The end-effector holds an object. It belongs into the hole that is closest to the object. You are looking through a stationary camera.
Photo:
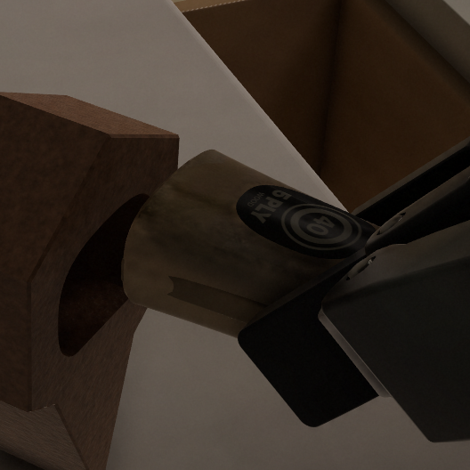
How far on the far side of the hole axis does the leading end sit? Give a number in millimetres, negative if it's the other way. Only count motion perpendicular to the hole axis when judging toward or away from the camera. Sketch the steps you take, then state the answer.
Leading end at [167, 220], hole at [107, 271]
Gap along the axis ≈ 8.5 mm
Pushed straight in, it lands at [128, 205]
Its miss has a component of 3.3 px closer to the camera
Scale that way ≈ 2.04 px/mm
Offset = 3.3 / 2.04 = 1.6 mm
Answer: -1.6
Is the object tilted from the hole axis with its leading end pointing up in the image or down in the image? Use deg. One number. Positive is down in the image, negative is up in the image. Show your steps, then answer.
Leading end at [167, 220]
20 mm back along its center line: [258, 258]
If it were straight, that would be at [261, 255]
The difference has a component of 4.2 px down in the image
At about 5.42 px/mm, that's 4.2 / 5.42 = 0.8 mm
Its tail end leans asin(0.8 / 20) = 2° that way, so its leading end points up in the image
Answer: -2
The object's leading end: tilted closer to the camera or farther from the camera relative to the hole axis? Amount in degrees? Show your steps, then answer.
If it were straight, the object would be seen about 68° from end-on
It's seen about 65° from end-on
Its tail end leans 68 - 65 = 3° closer to the camera, so its leading end points farther from the camera
Answer: Farther, 3°
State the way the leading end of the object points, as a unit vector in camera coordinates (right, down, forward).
[-0.81, -0.37, 0.44]
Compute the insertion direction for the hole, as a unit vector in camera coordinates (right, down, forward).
[-0.85, -0.34, 0.40]
